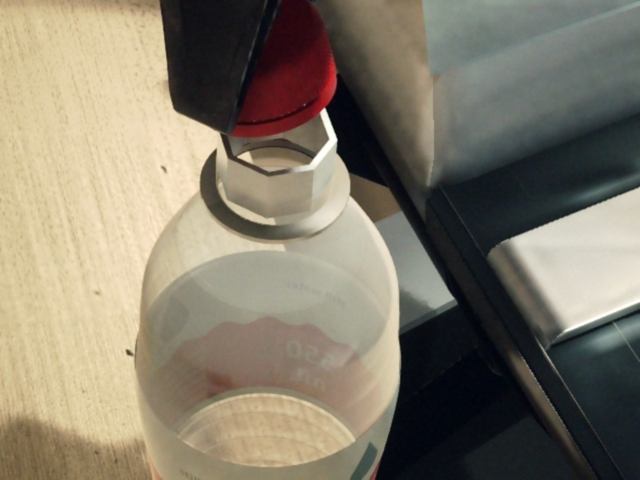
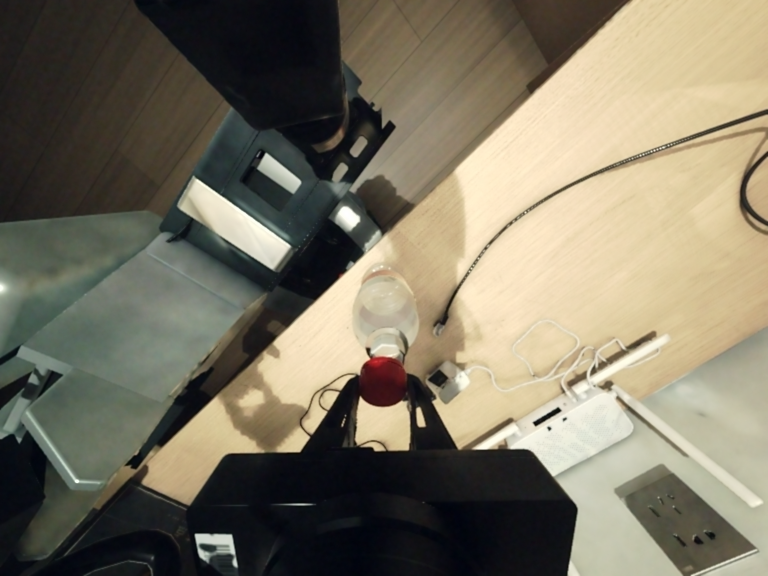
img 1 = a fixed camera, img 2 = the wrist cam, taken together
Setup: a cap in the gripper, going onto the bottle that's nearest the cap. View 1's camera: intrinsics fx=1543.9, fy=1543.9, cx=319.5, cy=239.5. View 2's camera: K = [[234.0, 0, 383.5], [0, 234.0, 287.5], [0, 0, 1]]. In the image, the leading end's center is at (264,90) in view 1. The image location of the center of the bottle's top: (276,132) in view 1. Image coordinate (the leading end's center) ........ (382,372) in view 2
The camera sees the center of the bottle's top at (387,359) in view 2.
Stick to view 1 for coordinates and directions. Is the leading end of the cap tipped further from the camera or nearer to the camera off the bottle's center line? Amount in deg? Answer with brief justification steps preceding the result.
If it were straight, the cap would be seen about 46° from end-on
It's seen about 53° from end-on
Its rear end leans 53 - 46 = 7° further from the camera, so its leading end points nearer to the camera
=> 7° nearer

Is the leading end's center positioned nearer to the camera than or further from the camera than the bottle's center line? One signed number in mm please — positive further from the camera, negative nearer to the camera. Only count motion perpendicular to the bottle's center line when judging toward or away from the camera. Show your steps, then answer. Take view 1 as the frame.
View 1: leading end at (264,90), bottle at (276,132)
View 2: leading end at (382,372), bottle at (387,359)
Let g be the gap along the axis, d the offset away from view 1's camera, and s the offset to the right in view 1
s ≈ -2.7 mm
In view 1 it looks 8.7 mm out along the axis: 0.69 g + 0.72 d = 8.7
In view 2 it looks -3.7 mm across the axis (right is positive): -0.92 d - 0.4 s = -3.7
Solving: g = 7.2 mm, d = 5.2 mm
=> 5.2

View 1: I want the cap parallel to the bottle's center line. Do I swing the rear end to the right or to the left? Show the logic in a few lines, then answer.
Leading end at (264,90)
10 mm back along its center line: (256,52)
If it were straight, that would be at (265,55)
The difference has a component of 9.8 px to the left
At about 4.85 px/mm, that's 9.8 / 4.85 = 2.0 mm
Its rear end leans asin(2.0 / 10) = 12° that way, so its leading end points to the right
=> Right

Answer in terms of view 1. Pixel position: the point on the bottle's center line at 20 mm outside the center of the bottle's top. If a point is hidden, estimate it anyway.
(278,63)

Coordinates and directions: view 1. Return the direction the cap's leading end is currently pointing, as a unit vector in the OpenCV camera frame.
[0.16, 0.72, 0.68]

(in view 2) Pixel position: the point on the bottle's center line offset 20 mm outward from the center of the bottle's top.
(388,379)

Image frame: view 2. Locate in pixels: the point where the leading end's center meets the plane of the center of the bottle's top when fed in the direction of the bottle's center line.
(382,365)

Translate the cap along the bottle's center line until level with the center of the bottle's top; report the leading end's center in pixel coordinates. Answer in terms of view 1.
(264,114)

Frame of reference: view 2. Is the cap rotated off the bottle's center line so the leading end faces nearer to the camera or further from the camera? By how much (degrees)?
13° nearer

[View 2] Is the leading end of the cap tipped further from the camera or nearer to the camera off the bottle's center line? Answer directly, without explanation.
Nearer
